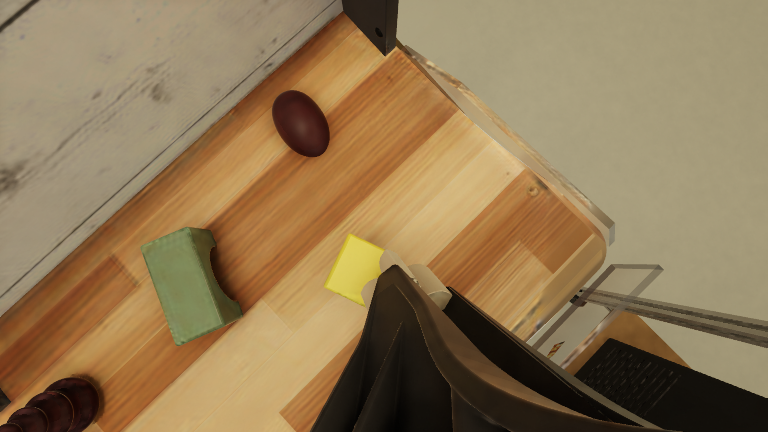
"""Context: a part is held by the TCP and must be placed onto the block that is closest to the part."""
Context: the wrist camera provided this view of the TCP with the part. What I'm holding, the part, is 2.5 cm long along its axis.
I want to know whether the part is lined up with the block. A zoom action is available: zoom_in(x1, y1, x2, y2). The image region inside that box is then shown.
zoom_in(270, 120, 510, 360)
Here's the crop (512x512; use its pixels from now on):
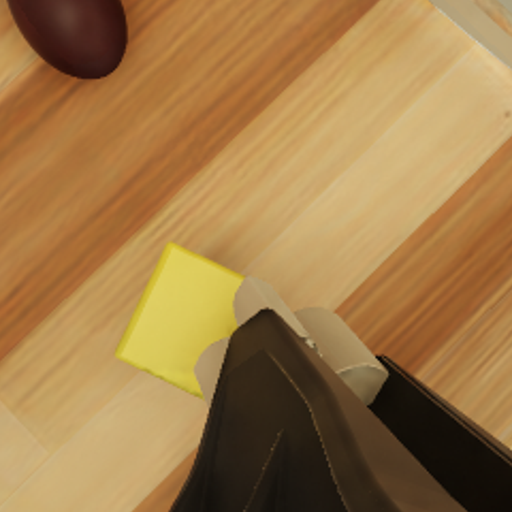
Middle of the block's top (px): [195, 324]
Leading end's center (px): [266, 342]
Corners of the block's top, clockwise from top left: [167, 239], [278, 291], [224, 410], [111, 357]
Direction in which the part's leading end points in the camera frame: [-0.27, -0.30, 0.92]
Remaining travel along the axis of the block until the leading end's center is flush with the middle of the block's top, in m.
Hard to tell from nearly end-on: roughly 0.0000 to 0.0180 m. A look from the side would settle it.
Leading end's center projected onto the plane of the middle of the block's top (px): [264, 337]
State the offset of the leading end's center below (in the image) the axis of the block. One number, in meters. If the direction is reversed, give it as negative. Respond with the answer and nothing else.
0.0030
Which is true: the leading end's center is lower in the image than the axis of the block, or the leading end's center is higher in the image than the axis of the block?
Lower
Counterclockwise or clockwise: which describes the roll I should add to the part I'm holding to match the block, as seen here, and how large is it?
Counterclockwise, 1.9°.
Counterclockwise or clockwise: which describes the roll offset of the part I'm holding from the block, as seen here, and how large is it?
Clockwise, 1.9°.
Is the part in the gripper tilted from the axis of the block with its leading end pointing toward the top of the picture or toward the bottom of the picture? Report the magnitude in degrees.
Hard to tell from this view: somewhere between 48.0 degrees up and 6.0 degrees down. I'd look again from closer, or from another side.
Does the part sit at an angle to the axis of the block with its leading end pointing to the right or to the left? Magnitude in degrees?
Can't tell exactly from this view: probably between 35.0 degrees left and 20.0 degrees right. A closer look or another angle would help.
